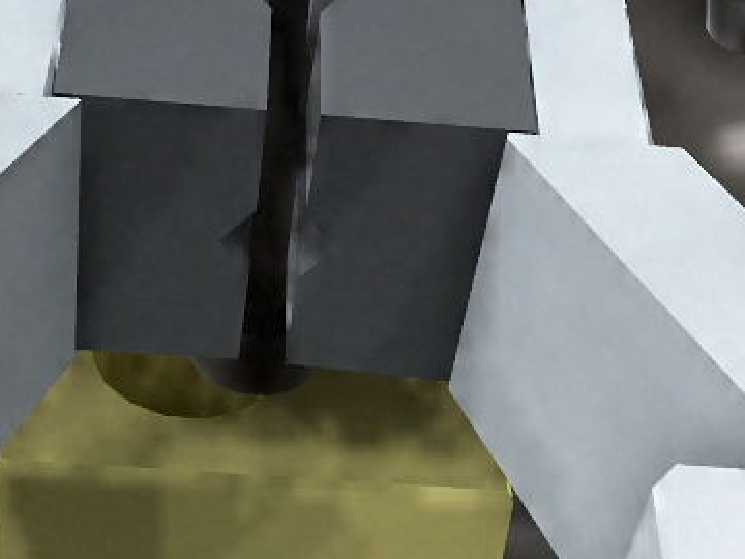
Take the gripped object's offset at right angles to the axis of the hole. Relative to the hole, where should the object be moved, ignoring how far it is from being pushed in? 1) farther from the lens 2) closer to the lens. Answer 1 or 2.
1
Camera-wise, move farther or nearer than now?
Farther
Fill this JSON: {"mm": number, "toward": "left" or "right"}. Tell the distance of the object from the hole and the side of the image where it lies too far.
{"mm": 3.8, "toward": "right"}
